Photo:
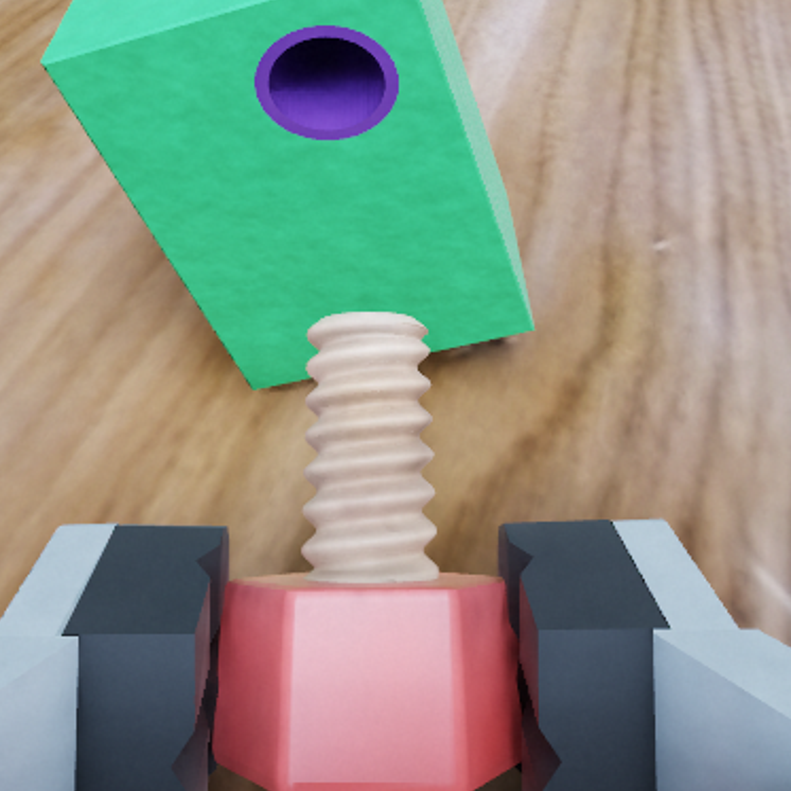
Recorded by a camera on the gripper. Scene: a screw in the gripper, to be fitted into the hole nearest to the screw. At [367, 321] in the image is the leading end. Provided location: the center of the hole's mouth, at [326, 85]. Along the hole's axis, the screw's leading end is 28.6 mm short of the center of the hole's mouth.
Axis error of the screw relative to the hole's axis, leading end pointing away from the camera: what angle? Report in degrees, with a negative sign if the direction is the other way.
-27.2

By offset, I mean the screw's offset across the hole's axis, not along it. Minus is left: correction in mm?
-5 mm

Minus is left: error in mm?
5 mm

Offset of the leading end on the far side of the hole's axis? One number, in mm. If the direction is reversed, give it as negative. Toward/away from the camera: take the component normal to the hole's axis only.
8

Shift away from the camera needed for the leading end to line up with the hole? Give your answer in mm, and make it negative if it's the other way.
-8
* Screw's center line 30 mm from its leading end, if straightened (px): [372, 679]
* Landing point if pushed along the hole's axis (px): [365, 133]
